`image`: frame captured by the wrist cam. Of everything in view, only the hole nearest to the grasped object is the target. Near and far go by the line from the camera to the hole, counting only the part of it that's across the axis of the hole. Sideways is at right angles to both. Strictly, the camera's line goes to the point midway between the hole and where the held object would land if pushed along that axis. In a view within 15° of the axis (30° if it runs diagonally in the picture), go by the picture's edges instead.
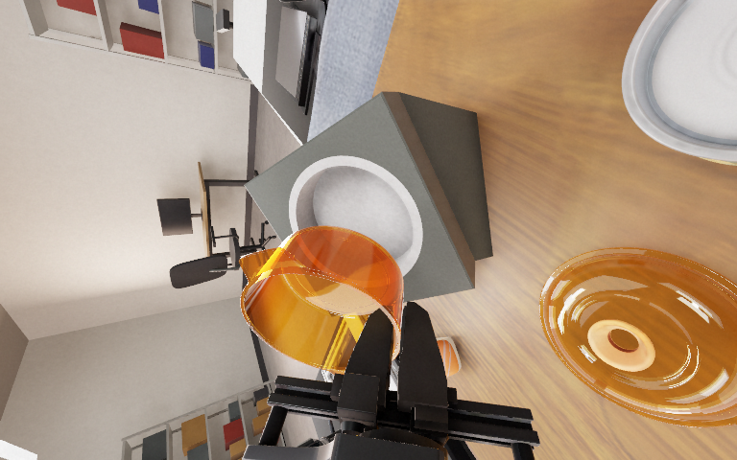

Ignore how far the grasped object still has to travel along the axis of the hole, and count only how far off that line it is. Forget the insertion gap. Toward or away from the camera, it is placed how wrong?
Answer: Too far away from the camera
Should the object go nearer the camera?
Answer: Yes
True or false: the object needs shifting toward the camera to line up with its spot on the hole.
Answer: True
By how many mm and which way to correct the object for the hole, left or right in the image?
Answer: 13.8 mm left
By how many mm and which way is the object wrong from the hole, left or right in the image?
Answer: 13.8 mm right
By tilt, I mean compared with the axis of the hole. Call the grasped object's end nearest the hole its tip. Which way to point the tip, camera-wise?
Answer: Away from the camera.
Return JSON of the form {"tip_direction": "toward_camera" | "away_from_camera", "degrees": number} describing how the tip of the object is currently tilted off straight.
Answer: {"tip_direction": "toward_camera", "degrees": 2}
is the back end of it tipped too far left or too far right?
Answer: right
